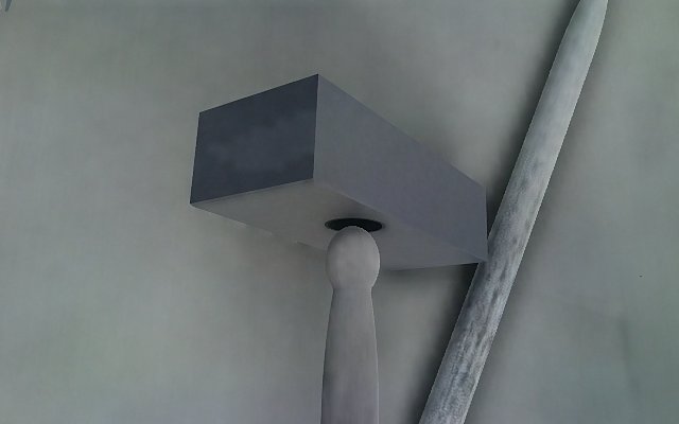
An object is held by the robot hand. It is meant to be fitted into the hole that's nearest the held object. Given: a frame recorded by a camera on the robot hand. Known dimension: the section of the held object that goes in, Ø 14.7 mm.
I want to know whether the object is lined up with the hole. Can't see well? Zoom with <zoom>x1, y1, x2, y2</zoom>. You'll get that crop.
<zoom>210, 160, 440, 390</zoom>
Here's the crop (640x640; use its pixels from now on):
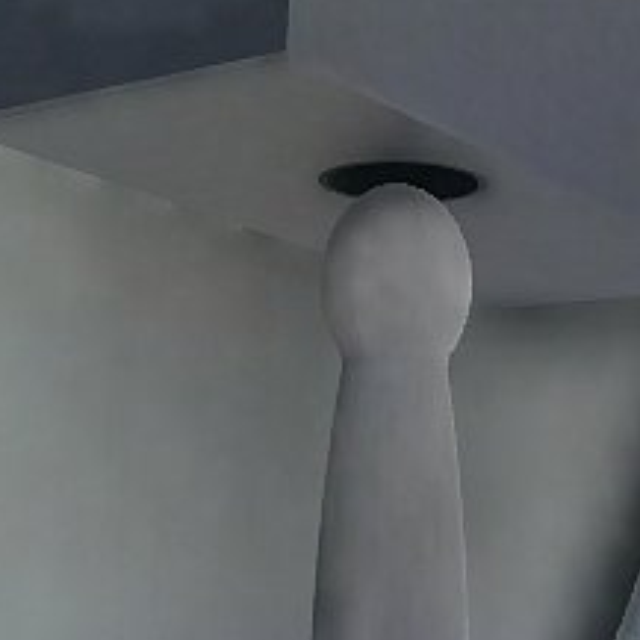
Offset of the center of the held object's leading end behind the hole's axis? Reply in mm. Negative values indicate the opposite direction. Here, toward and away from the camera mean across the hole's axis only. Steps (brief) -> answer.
Leading end at [397, 185], hole at [402, 183]
Gap along the axis ≈ 2.2 mm
Pushed straight in, it lands at [398, 163]
Its miss has a component of 19.4 px toward the viewer
Scale that way ≈ 2.61 px/mm
Offset = 19.4 / 2.61 = 7.4 mm
Final answer: -7.4
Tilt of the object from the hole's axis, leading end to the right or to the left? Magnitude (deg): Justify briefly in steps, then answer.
Leading end at [397, 185]
30 mm back along its center line: [392, 495]
If it were straight, that would be at [387, 495]
The difference has a component of 4.7 px to the right
At about 10.7 px/mm, that's 4.7 / 10.7 = 0.4 mm
Its rear end leans asin(0.4 / 30) = 1° that way, so its leading end points to the left
Final answer: 1 deg left
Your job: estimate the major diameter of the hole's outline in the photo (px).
152
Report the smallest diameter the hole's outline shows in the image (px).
39
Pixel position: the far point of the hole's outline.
[402, 201]
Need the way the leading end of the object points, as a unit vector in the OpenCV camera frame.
[0.02, -0.96, 0.27]
